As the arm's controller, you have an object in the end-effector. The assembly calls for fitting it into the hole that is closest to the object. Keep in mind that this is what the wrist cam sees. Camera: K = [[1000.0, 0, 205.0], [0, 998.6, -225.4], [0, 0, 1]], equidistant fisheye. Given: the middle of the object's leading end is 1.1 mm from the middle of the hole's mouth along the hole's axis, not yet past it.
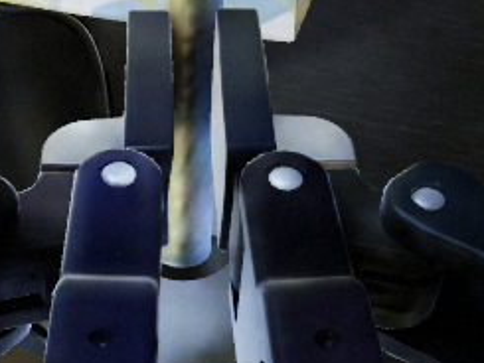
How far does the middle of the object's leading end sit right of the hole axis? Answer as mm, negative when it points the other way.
-1.7

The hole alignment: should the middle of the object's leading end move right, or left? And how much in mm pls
right, 1.7 mm

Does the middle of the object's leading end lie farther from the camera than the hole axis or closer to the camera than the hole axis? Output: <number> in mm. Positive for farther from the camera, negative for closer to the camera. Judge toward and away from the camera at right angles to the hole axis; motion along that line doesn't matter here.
-0.2

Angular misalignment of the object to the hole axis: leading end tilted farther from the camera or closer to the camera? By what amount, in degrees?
farther, 1 deg

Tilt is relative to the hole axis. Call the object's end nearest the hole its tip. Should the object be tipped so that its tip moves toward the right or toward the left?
Its tip should move toward the right.

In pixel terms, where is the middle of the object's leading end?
(181, 254)

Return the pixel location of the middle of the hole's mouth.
(190, 256)

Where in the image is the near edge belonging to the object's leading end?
(183, 271)

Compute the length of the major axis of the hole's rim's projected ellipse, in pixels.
84 px

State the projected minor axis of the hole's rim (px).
47 px

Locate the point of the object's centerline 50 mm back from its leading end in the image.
(190, 18)

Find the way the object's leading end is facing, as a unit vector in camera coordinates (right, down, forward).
[-0.04, 0.99, 0.14]

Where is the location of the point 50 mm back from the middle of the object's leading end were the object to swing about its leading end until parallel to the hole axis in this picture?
(140, 19)

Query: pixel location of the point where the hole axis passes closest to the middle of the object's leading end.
(189, 252)

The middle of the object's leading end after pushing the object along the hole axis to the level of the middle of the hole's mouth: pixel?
(181, 258)
